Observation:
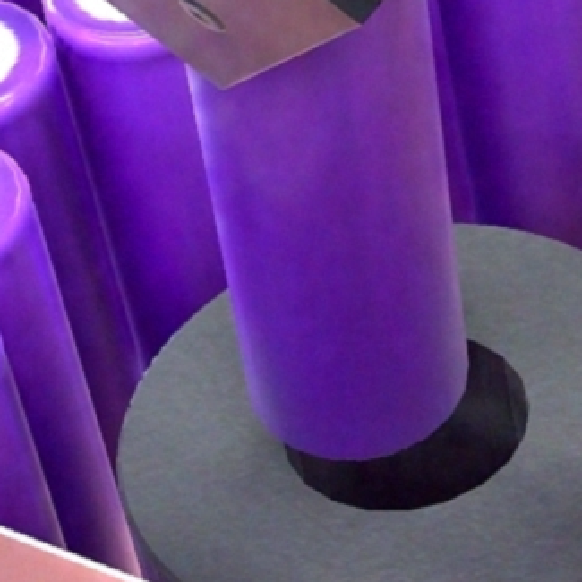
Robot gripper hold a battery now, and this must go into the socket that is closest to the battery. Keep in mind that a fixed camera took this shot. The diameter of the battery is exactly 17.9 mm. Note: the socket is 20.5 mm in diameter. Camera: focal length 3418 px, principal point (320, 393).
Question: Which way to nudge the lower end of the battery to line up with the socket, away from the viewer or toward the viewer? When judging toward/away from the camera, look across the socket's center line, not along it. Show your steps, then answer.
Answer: Leading end at (358, 380), socket at (405, 419)
Gap along the axis ≈ 6.3 mm
Pushed straight in, it lands at (370, 434)
Its miss has a component of 7.6 px toward the viewer
Scale that way ≈ 8.53 px/mm
Offset = 7.6 / 8.53 = 0.9 mm
Final answer: Away
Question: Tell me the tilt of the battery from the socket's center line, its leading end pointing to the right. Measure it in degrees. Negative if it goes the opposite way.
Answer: -2
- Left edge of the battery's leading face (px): (249, 400)
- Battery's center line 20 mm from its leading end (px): (333, 215)
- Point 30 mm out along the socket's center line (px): (351, 147)
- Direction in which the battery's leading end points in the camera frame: [0.11, 0.63, 0.77]
